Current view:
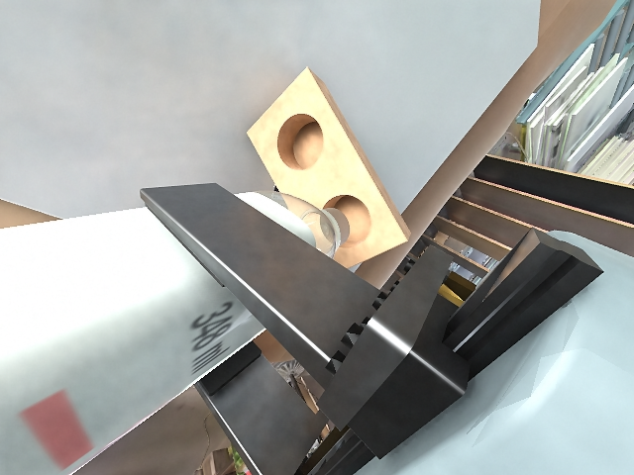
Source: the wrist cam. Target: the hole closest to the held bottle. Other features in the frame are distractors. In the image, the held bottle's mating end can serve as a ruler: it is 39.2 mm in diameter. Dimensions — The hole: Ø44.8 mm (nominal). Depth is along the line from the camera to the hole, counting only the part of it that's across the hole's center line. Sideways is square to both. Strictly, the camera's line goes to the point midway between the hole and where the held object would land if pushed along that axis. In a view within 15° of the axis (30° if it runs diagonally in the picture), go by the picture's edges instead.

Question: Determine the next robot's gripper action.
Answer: Tilt the held bottle's tail end 11.2° closer to the camera, pivoting on its leading end. Move the held bottle 9.2 mm closer to the camera. Then guide it straight in.
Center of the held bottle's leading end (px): [332, 227]
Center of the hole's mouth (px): [344, 222]
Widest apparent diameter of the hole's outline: 54 px
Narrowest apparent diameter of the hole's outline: 51 px
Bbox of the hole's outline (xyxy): [319, 194, 371, 248]
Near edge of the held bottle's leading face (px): [347, 220]
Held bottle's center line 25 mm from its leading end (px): [314, 234]
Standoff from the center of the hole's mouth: 6.0 mm
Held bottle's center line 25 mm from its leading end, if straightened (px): [319, 233]
